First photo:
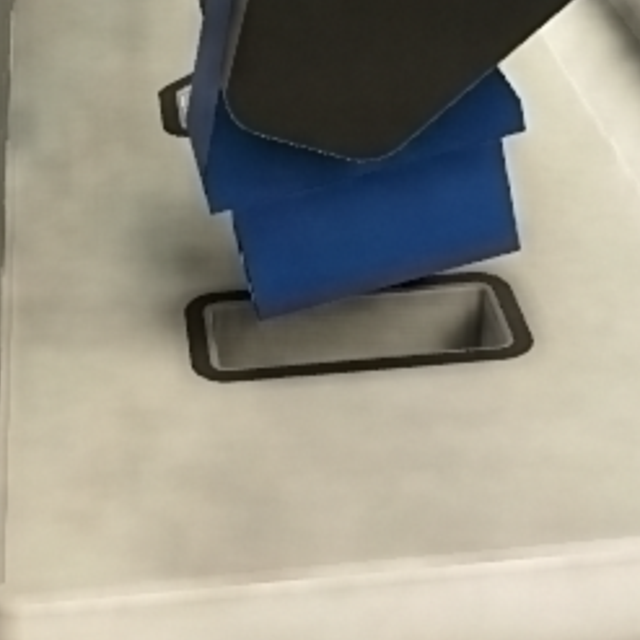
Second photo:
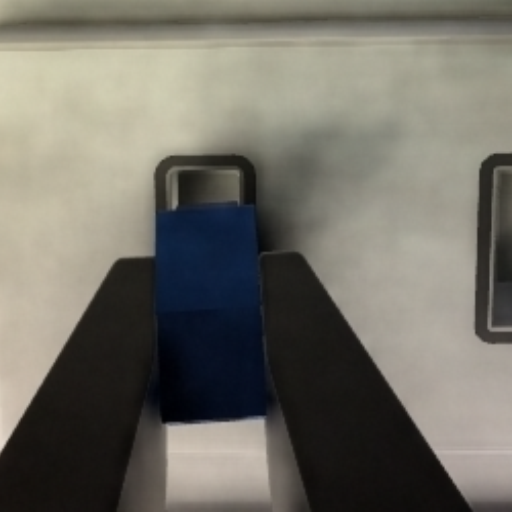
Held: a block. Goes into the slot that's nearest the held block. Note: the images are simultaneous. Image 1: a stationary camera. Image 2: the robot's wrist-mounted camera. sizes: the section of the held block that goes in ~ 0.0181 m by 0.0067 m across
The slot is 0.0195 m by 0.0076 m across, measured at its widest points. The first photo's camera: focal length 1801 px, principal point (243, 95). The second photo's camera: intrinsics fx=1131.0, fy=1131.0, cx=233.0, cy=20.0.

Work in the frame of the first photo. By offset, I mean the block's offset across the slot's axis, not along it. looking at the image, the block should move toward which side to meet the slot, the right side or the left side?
the left side

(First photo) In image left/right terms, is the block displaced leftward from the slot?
No

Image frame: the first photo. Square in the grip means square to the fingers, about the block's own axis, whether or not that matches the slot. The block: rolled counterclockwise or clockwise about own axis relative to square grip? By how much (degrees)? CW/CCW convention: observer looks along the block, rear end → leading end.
1° counterclockwise

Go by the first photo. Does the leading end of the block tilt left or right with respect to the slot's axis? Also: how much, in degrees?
11° right

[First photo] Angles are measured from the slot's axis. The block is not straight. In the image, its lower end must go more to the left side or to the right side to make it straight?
left

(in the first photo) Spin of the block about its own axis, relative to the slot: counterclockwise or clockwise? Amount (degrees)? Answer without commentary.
3° counterclockwise

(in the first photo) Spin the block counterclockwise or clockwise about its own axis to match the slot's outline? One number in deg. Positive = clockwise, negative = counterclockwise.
+3

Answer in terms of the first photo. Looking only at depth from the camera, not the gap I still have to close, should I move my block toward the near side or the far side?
Toward the near side.

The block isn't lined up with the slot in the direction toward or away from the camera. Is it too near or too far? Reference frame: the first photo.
Too far
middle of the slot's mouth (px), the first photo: (355, 324)
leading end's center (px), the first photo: (379, 261)
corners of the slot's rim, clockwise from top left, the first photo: (209, 306), (483, 284), (507, 343), (218, 367)
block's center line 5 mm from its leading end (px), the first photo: (366, 198)
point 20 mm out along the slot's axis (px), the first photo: (354, 59)
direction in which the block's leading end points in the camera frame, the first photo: [0.21, 0.88, 0.42]
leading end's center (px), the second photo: (212, 286)
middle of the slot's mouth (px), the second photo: (206, 253)
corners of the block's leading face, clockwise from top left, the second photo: (176, 205), (238, 201), (249, 366), (187, 371)
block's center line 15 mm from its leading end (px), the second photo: (211, 327)
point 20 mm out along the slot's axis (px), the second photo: (201, 341)
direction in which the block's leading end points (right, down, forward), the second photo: [-0.01, -0.03, 1.00]
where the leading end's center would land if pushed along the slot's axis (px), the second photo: (213, 268)
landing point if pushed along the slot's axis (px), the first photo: (379, 316)
